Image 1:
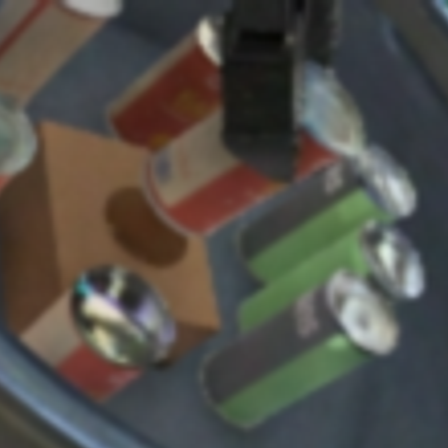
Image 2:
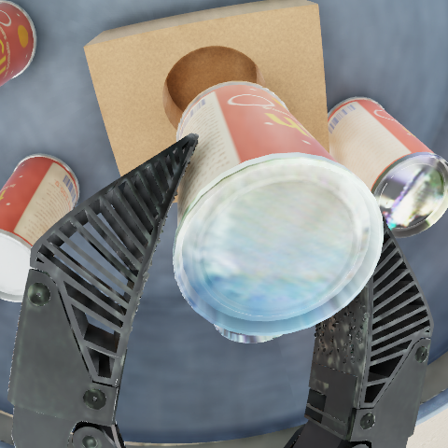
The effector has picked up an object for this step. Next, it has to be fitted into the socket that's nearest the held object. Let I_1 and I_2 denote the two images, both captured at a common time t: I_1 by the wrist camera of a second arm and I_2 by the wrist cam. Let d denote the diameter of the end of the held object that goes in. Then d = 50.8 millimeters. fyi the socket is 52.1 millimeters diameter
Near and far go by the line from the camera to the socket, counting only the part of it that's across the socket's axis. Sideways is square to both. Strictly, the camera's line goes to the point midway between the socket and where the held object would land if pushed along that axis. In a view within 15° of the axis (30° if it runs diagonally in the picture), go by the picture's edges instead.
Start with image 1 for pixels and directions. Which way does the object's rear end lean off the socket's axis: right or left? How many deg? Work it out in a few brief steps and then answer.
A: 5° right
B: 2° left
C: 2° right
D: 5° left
Leading end at x=180, y=194
50 mm back along its center line: x=260, y=144
If it were straight, that would be at x=252, y=138
The difference has a component of 9.7 px right
At about 2.09 px/mm, that's 9.7 / 2.09 = 4.6 mm
Its rear end leans asin(4.6 / 50) = 5° that way, so its leading end points left
Answer: A
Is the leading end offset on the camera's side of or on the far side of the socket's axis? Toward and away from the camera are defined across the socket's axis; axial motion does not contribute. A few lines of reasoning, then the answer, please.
Image 1: leading end at x=180, y=194, socket at x=146, y=226
Image 2: leading end at x=236, y=139, socket at x=214, y=97
Let g be the gap along the axis, d the offset away from image 1's camera, and s the offset to the right in image 1
s ≈ -2.0 mm
In image 1 it looks 22.1 mm out along the axis: 0.8 g + 0.61 d = 22.1
In image 2 it looks 19.2 mm out along the axis: 0.32 g - 0.66 d - 0.68 s = 19.2
Solving: g = 35.2 mm, d = -10.0 mm
Answer: camera's side
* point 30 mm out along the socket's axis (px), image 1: x=185, y=195
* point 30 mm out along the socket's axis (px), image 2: x=218, y=119
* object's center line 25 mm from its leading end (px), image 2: x=244, y=161
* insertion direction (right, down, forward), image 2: [-0.14, -0.44, 0.89]
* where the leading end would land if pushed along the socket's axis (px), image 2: x=228, y=110
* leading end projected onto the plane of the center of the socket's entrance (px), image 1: x=134, y=231
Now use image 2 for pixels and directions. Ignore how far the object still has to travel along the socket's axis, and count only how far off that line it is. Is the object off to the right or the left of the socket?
It's off to the right.
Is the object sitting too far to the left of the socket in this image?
No
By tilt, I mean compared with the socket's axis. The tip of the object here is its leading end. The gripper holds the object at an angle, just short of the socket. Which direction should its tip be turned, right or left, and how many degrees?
Right, 2 degrees
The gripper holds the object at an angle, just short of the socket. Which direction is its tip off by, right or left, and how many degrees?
Left, 2 degrees
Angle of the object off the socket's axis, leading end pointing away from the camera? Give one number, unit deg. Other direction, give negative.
5
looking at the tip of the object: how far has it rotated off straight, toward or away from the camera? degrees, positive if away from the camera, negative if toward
+5°
